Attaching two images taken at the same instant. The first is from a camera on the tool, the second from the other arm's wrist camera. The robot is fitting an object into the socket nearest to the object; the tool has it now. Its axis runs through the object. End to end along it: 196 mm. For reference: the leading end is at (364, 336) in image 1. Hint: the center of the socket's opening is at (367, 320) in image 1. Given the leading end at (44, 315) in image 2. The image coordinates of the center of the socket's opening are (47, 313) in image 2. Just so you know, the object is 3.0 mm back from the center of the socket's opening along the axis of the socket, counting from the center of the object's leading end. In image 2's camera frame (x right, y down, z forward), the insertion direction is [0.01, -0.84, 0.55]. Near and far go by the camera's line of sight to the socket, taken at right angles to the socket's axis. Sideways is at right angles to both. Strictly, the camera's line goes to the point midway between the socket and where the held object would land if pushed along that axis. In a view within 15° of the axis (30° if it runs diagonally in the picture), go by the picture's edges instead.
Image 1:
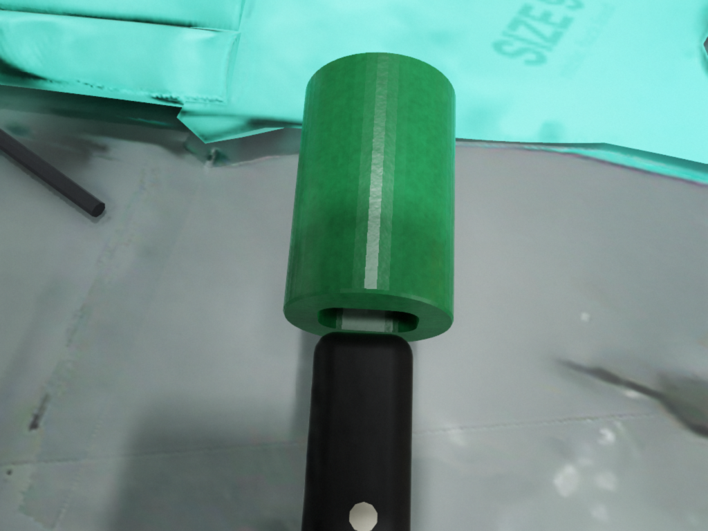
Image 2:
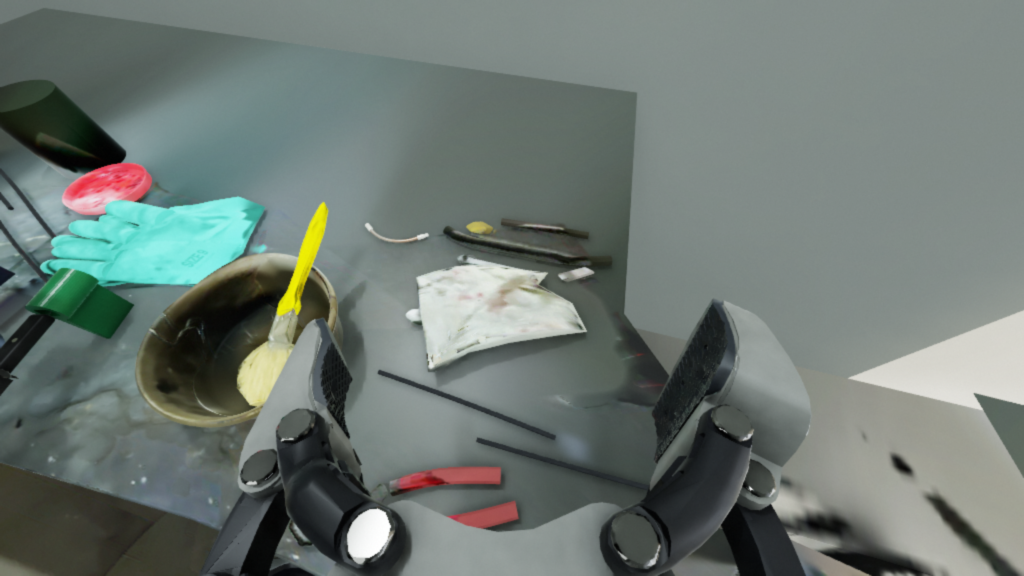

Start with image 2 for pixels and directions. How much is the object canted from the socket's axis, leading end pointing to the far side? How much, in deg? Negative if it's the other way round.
1

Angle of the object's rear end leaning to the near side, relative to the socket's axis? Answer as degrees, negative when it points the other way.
1

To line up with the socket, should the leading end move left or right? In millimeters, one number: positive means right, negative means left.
0

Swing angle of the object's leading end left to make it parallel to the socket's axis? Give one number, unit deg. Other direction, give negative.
0

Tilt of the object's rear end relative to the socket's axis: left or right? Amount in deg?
0°
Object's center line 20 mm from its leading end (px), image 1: (359, 454)
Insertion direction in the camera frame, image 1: [0.06, -0.93, 0.37]
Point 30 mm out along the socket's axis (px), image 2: (24, 340)
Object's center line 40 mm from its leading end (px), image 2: (12, 352)
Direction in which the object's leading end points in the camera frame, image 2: [0.00, -0.83, 0.56]
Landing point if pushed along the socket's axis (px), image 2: (47, 313)
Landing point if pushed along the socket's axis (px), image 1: (365, 320)
